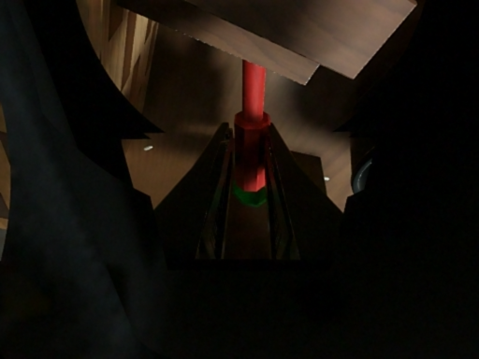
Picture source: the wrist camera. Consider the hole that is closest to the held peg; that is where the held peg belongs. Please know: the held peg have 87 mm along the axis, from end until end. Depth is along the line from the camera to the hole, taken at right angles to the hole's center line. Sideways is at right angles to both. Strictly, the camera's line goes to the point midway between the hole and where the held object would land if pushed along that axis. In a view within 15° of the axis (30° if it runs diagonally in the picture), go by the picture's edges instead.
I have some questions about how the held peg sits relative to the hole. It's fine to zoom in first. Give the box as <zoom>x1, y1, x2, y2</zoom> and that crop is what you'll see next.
<zoom>170, 60, 340, 230</zoom>
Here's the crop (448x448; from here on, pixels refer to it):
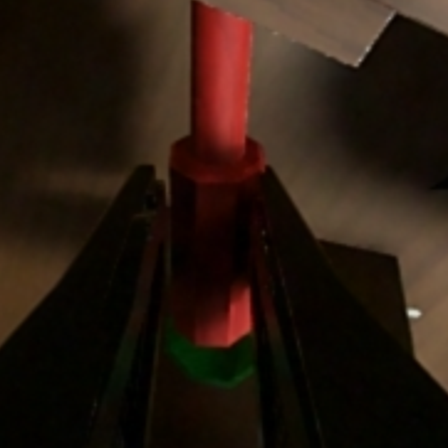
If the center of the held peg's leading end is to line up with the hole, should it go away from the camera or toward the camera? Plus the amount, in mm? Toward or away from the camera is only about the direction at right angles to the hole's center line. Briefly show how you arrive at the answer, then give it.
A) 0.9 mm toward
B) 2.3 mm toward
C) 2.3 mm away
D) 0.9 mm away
Leading end at (211, 320), hole at (212, 343)
Gap along the axis ≈ 7.1 mm
Pushed straight in, it lands at (200, 342)
Its miss has a component of 3.8 px toward the camera
Scale that way ≈ 4.12 px/mm
Offset = 3.8 / 4.12 = 0.9 mm
Answer: D
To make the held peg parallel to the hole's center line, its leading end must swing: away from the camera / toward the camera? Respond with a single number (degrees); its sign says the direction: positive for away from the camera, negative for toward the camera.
2
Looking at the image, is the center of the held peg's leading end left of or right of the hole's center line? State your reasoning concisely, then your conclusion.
Leading end at (211, 320), hole at (212, 343)
Gap along the axis ≈ 7.1 mm
Pushed straight in, it lands at (200, 342)
Its miss has a component of 11.2 px left
Scale that way ≈ 5.25 px/mm
Offset = 11.2 / 5.25 = 2.1 mm
Answer: left
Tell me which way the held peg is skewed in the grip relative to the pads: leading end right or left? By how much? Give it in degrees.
left, 1°
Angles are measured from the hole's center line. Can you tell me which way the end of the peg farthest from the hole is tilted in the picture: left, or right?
Left
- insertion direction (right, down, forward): [-0.25, 0.58, 0.77]
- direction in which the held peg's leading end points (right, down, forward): [0.00, 0.71, 0.71]
